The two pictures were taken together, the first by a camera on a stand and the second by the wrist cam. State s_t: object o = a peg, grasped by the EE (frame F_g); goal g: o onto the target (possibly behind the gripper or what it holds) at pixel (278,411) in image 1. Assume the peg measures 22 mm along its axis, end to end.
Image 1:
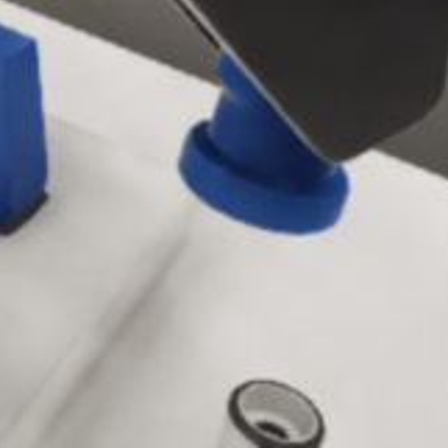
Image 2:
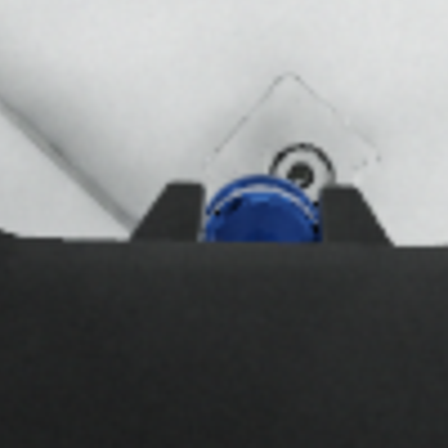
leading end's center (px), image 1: (258, 192)
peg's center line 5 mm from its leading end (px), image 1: (275, 135)
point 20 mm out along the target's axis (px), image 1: (352, 191)
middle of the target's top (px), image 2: (302, 178)
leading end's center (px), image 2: (260, 236)
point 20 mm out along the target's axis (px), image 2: (315, 200)
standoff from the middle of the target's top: 16.1 mm
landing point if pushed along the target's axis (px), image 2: (254, 216)
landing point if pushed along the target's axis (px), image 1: (201, 365)

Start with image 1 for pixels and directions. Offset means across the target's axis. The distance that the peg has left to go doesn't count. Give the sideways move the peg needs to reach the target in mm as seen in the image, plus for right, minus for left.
+7.3 mm

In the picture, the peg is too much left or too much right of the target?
Too much left

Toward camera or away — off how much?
2.0 mm away from the camera.

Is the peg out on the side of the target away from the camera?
Yes

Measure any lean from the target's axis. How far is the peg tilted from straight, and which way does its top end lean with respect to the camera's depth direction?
3 degrees, top end away from the camera
